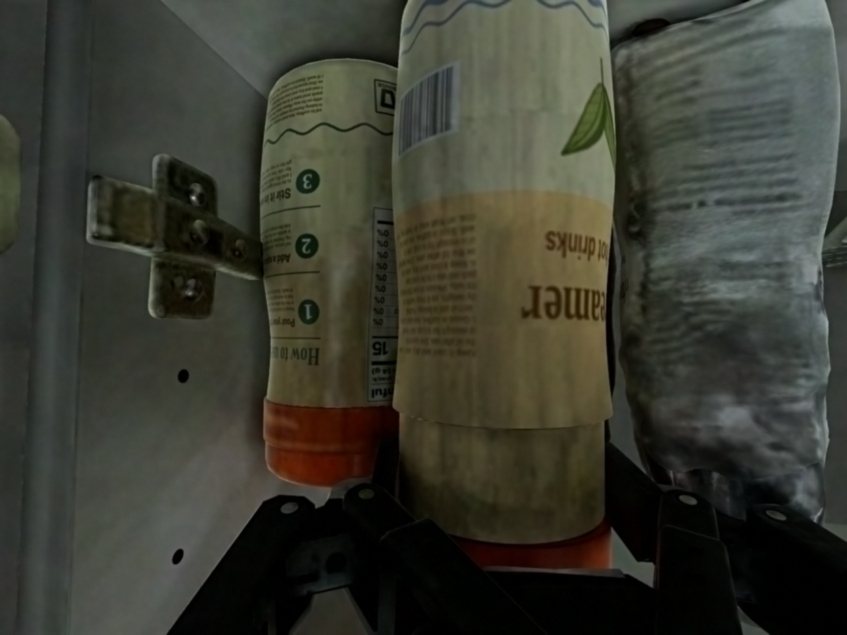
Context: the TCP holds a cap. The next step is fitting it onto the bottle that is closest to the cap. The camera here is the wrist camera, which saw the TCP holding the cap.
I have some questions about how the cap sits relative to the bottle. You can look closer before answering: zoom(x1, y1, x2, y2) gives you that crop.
zoom(350, 275, 710, 635)
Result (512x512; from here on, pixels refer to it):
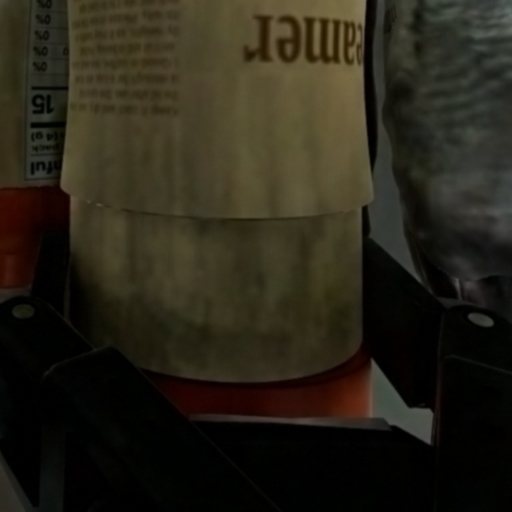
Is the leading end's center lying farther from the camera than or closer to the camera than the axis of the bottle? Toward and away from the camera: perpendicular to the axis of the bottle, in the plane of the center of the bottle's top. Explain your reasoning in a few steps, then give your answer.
Leading end at (210, 322), bottle at (211, 311)
Gap along the axis ≈ 5.2 mm
Pushed straight on, it lands at (210, 301)
Its miss has a component of 9.5 px farther from the camera
Scale that way ≈ 1.48 px/mm
Offset = 9.5 / 1.48 = 6.4 mm
=> Farther
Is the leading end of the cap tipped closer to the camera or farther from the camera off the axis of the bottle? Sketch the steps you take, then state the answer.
Leading end at (210, 322)
20 mm back along its center line: (209, 406)
If it were straight, that would be at (211, 403)
The difference has a component of 3.5 px closer to the camera
At about 2.12 px/mm, that's 3.5 / 2.12 = 1.7 mm
Its tail end leans asin(1.7 / 20) = 5° that way, so its leading end points farther from the camera
=> Farther
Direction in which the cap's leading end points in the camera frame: [0.04, -0.99, 0.12]
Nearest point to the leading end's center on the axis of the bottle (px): (211, 333)
